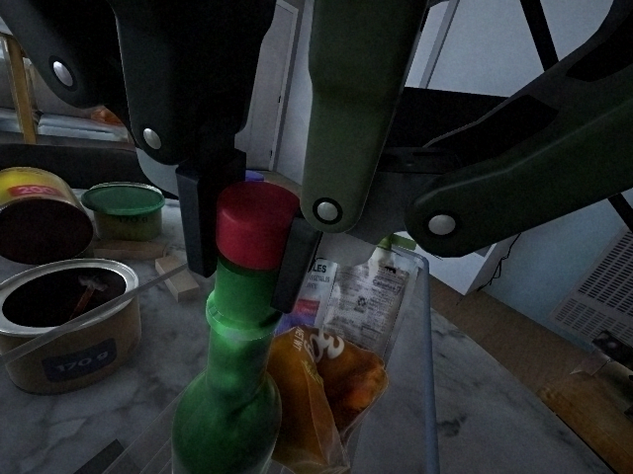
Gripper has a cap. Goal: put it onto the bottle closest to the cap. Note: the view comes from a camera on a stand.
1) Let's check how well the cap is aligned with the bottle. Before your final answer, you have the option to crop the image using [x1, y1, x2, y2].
[170, 170, 320, 320]
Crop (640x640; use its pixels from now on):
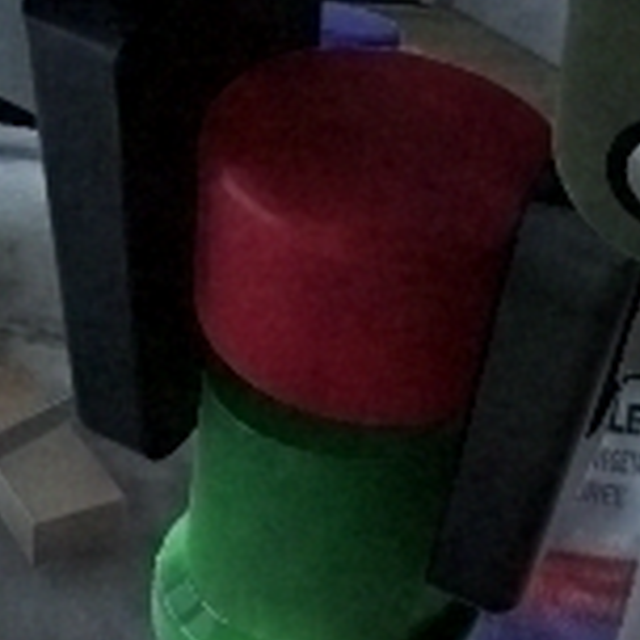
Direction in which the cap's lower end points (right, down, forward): [-0.28, 0.74, 0.62]
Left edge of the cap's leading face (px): (198, 271)
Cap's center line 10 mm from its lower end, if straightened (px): (395, 170)
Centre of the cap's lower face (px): (375, 299)
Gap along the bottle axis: 6.2 mm
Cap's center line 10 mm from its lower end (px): (396, 189)
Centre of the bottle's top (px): (357, 372)
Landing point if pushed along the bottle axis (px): (363, 372)
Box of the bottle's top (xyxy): [203, 302, 499, 459]
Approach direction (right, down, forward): [-0.23, 0.88, 0.42]
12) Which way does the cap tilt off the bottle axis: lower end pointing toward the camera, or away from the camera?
Away
